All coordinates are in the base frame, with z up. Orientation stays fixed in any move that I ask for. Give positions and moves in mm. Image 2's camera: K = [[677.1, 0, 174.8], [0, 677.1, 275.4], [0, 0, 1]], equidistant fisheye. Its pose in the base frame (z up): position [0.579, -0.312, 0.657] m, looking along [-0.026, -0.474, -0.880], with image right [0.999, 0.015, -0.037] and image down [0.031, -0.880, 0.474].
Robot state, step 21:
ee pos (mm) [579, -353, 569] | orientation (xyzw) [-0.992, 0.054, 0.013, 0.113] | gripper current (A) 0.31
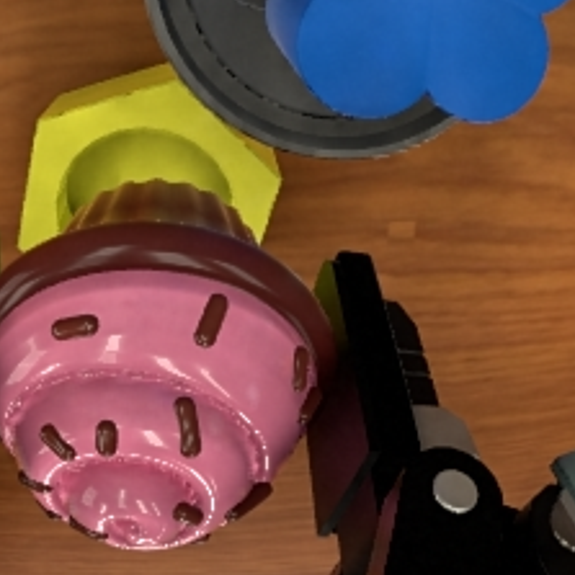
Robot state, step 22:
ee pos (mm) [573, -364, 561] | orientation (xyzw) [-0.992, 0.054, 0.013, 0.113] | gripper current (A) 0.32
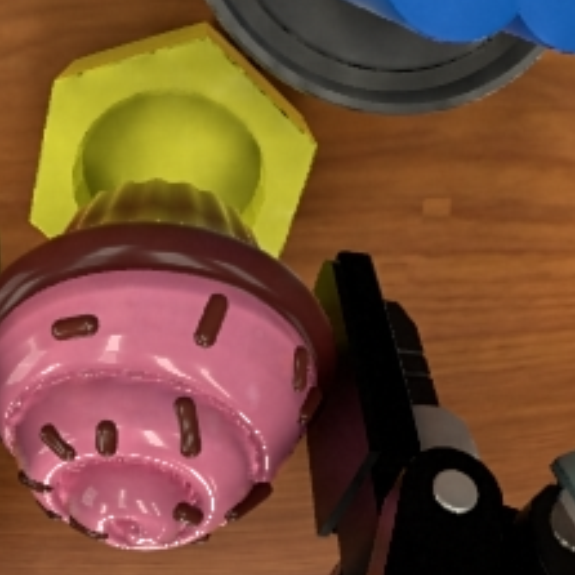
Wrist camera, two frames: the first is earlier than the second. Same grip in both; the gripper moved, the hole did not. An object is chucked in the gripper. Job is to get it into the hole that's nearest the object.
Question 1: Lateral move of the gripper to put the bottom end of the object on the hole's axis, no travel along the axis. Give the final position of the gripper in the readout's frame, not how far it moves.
[573, -362, 561]

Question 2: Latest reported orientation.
[-0.992, 0.054, 0.013, 0.113]

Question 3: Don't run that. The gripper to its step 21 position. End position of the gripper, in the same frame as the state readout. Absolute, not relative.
[579, -353, 569]
